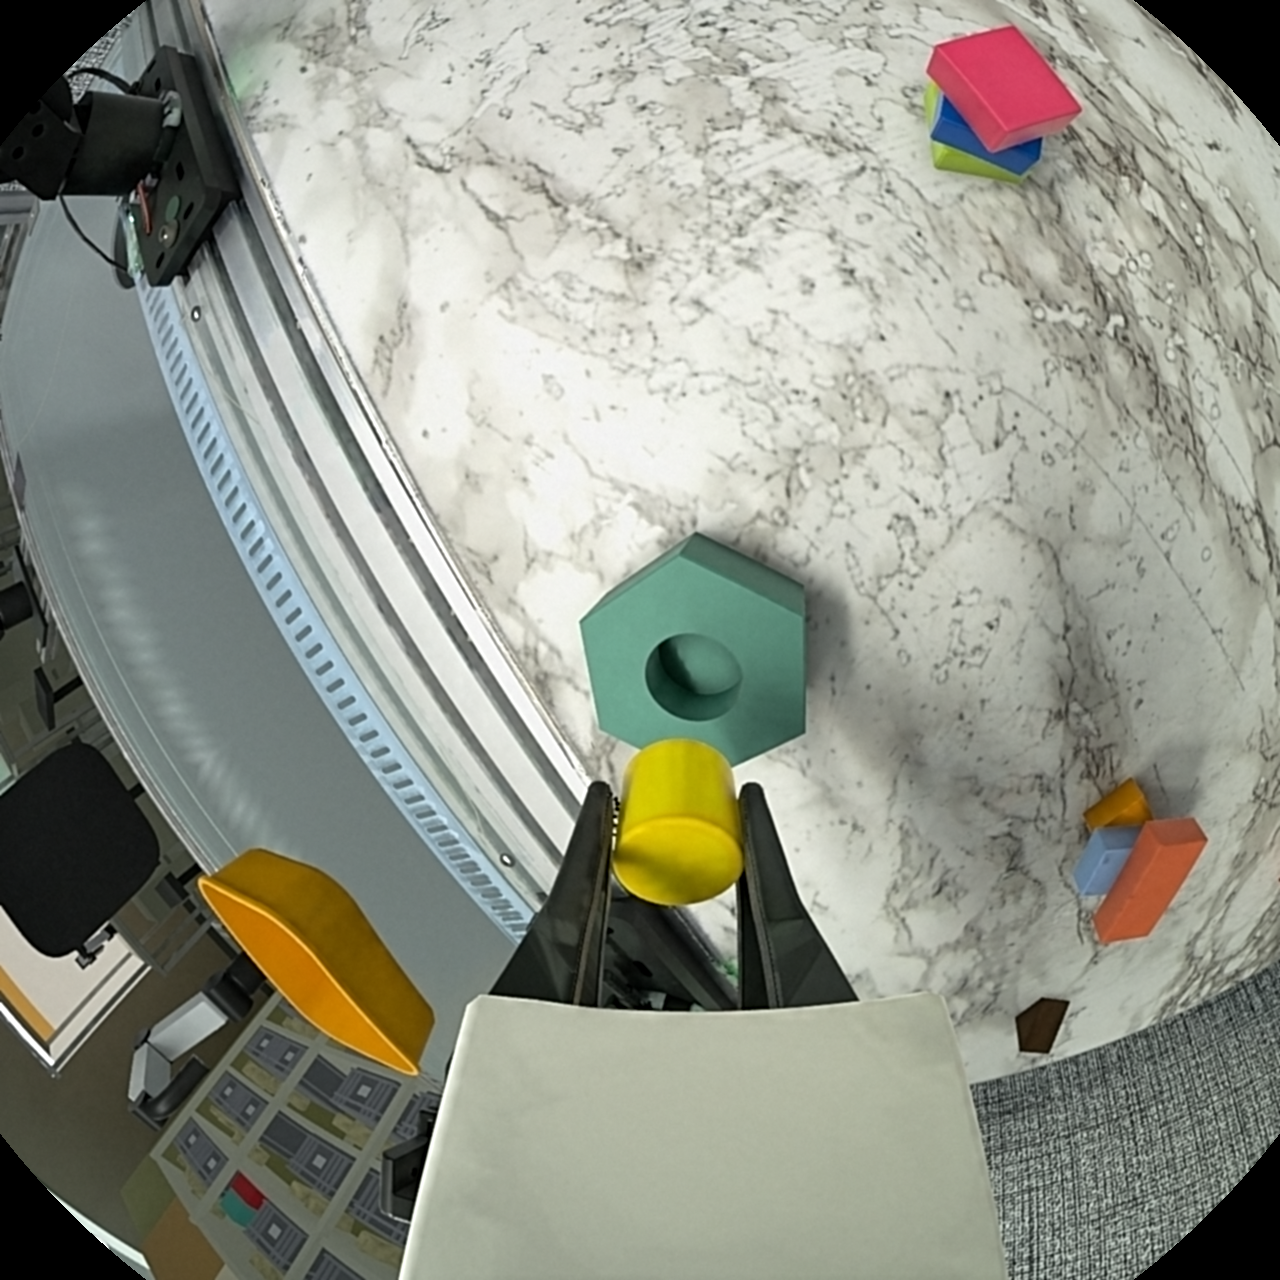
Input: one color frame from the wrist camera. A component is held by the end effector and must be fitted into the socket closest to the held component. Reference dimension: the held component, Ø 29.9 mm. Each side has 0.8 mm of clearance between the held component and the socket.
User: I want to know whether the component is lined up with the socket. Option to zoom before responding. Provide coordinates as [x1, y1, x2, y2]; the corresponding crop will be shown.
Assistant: [510, 490, 940, 920]
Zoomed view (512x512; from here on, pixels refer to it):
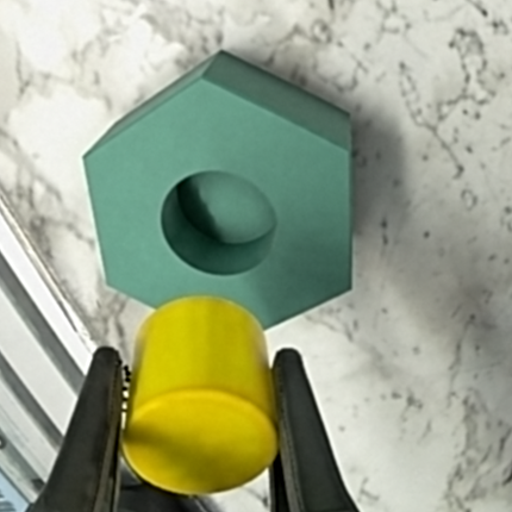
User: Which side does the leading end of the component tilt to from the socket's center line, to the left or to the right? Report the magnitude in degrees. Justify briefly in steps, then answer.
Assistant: Leading end at [200, 348]
30 mm back along its center line: [200, 445]
If it were straight, that would be at [167, 443]
The difference has a component of 32.0 px to the right
At about 5.25 px/mm, that's 32.0 / 5.25 = 6.1 mm
Its back end leans asin(6.1 / 30) = 12° that way, so its leading end points to the left
So: 12° left
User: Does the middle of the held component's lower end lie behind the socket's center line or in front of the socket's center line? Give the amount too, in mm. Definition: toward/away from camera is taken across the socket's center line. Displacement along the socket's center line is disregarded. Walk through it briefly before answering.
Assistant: Leading end at [200, 348], socket at [218, 225]
Gap along the axis ≈ 37.5 mm
Pushed straight in, it lands at [228, 263]
Its miss has a component of 32.9 px away from the viewer
Scale that way ≈ 3.19 px/mm
Offset = 32.9 / 3.19 = 10.3 mm
So: 10.3 mm behind
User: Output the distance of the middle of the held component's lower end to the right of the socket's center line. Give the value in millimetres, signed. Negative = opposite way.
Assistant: 6.2
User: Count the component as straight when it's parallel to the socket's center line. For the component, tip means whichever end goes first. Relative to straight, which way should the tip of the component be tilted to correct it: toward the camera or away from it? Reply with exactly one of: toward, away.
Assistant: toward
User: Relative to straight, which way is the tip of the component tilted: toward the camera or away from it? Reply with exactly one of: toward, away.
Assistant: away
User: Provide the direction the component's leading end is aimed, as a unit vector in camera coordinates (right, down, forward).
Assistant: [0.05, -0.41, 0.91]
